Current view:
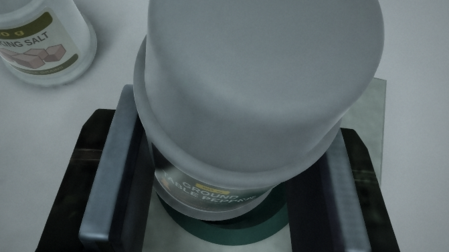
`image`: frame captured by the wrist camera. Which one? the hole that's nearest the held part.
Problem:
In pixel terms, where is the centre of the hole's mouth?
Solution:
(233, 158)

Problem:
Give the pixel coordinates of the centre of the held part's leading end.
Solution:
(213, 149)

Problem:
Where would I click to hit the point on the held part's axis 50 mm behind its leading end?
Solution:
(242, 77)

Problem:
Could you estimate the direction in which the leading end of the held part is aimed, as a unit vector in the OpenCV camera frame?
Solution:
[-0.11, 0.30, 0.95]

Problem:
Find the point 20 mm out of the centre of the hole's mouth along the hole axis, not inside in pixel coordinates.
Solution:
(246, 149)

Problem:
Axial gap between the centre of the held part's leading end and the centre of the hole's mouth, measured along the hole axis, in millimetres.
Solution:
Unclear from nearly end-on: roughly 3 to 15 mm. A side view would help.

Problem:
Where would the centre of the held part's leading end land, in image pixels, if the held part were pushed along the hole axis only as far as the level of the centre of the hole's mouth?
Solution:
(209, 154)

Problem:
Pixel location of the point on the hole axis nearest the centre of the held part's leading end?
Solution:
(239, 154)

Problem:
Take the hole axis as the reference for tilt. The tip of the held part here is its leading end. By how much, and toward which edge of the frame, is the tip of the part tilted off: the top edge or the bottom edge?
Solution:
5° toward the bottom edge

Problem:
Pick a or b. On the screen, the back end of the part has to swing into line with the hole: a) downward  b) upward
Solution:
a

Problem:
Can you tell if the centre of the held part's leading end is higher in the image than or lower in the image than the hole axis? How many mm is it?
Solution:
Higher, 1.5 mm

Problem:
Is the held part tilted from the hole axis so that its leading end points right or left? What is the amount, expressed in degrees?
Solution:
Right, 1°

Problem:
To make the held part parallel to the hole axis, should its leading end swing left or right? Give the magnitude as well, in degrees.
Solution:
Left, 1°
